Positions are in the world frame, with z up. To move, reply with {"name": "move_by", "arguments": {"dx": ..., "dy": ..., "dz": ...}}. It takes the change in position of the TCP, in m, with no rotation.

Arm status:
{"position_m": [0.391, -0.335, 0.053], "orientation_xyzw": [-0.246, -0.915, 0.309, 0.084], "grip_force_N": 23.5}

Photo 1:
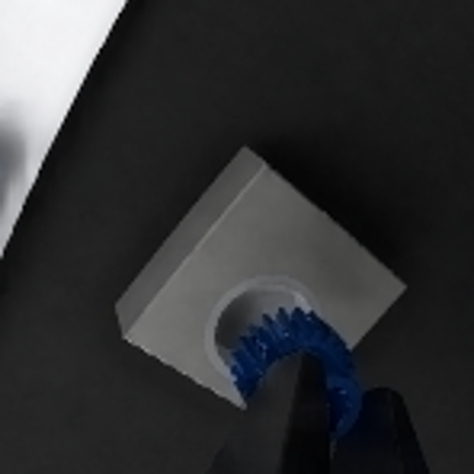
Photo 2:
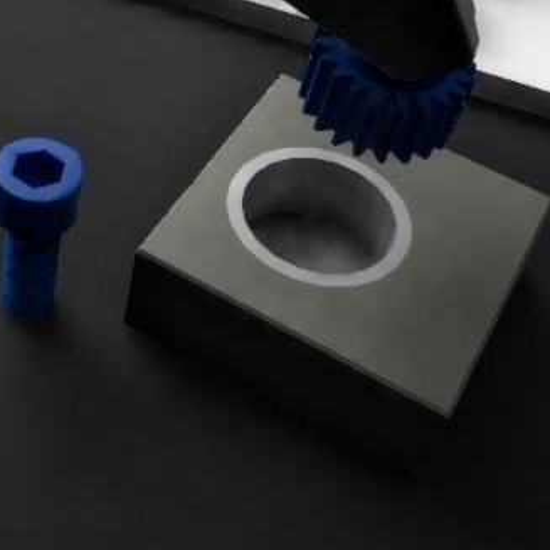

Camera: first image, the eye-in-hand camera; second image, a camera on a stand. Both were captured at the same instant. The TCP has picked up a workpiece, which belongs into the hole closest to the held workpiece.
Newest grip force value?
23.5 N
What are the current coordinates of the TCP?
[0.391, -0.335, 0.053]
